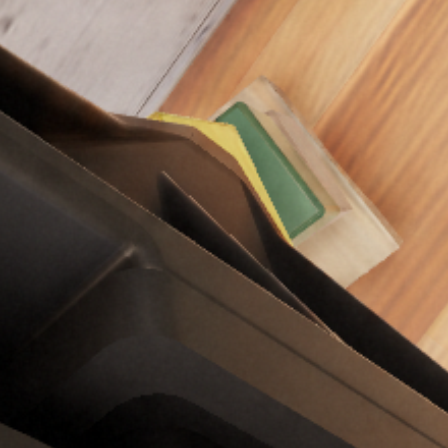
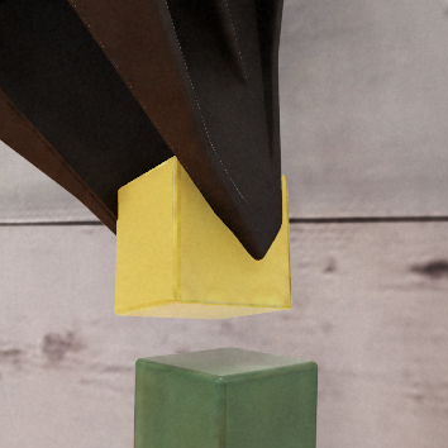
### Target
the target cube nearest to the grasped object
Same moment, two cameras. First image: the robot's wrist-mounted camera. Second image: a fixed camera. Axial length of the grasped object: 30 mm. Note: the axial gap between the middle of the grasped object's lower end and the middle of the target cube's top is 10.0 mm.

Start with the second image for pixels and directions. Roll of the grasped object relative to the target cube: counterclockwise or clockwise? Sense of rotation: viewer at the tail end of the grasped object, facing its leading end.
Clockwise

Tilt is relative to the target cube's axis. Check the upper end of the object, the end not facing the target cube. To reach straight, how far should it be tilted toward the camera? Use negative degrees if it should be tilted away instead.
11°

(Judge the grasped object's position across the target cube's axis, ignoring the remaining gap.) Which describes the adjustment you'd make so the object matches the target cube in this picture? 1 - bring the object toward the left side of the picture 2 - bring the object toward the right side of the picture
2

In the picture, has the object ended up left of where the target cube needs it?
Yes

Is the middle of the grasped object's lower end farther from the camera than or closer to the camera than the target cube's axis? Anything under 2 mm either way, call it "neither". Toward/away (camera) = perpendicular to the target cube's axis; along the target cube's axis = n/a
neither

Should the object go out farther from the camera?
No

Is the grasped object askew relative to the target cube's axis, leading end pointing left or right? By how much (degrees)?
2 deg right

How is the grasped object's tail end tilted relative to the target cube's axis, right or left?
Left
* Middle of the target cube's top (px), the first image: (228, 195)
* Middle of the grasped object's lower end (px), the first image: (206, 223)
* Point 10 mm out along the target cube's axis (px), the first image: (216, 194)
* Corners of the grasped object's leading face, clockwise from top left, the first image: (123, 190), (233, 122), (302, 260), (180, 324)
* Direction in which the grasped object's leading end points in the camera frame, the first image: [0.48, 0.12, 0.87]
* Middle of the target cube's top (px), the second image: (226, 359)
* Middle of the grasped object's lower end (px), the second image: (201, 312)
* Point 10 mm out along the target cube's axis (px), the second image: (227, 313)
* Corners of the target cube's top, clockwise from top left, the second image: (132, 357), (230, 345), (321, 361), (220, 378)
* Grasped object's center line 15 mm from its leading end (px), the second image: (200, 245)
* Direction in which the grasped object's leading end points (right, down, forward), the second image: [0.02, 0.98, -0.19]
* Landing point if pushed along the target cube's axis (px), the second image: (200, 357)
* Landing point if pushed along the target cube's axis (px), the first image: (219, 222)

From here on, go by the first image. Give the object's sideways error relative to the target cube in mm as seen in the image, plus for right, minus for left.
-1.9 mm

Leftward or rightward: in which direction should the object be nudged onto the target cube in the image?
Rightward

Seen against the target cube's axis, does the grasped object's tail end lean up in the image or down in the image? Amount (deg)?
1 deg down
